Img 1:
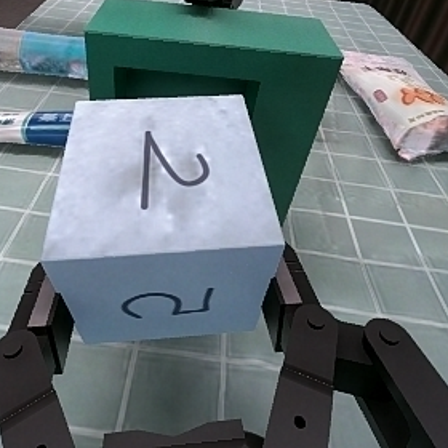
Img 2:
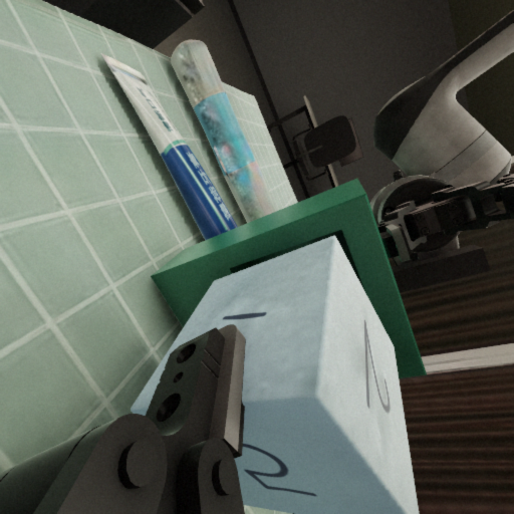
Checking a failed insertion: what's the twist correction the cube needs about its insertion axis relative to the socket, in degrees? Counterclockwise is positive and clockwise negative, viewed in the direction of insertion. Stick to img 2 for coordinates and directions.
-4.7°
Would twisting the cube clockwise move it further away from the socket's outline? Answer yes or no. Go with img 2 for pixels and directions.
No
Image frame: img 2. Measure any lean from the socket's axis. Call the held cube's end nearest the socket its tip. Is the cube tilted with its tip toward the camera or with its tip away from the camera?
It's tilted 9.6° with its tip toward the camera.
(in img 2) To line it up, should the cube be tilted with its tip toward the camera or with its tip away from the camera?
Tilt it 9.6° with its tip away from the camera.
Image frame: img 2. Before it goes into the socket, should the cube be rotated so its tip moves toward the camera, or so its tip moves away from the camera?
It should be rotated so its tip moves away from the camera.
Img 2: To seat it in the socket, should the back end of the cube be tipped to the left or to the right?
right
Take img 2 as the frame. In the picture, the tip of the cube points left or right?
right
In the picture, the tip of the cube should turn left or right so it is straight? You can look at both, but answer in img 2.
left
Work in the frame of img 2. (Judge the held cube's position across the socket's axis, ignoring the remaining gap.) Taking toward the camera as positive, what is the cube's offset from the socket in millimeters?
8.2 mm
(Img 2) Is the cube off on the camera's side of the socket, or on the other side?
the camera's side
